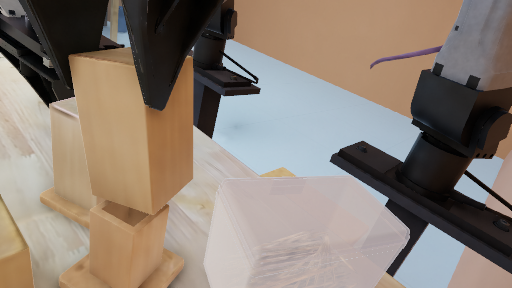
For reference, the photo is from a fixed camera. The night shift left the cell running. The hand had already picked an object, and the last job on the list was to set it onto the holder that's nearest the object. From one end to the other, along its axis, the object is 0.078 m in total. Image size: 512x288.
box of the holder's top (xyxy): [88, 184, 170, 235]
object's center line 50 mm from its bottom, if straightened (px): (154, 111)
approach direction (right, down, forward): [-0.25, 0.86, 0.44]
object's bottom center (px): (146, 185)

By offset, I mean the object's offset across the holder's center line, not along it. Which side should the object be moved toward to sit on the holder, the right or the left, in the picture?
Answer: left

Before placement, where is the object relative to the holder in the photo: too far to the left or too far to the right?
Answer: It's too far to the right.

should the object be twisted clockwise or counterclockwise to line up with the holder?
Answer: clockwise

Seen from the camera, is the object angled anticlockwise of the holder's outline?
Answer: Yes
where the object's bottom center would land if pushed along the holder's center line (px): (145, 194)
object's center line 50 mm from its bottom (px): (139, 108)
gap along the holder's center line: 7 mm
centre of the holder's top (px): (131, 207)

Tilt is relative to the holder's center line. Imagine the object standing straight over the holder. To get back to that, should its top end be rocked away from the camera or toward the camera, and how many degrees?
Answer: Toward the camera, 4.3 degrees.

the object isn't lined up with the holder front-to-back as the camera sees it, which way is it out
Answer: back, away from the camera
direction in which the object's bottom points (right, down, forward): [-0.09, 0.90, 0.42]
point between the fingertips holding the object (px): (101, 94)
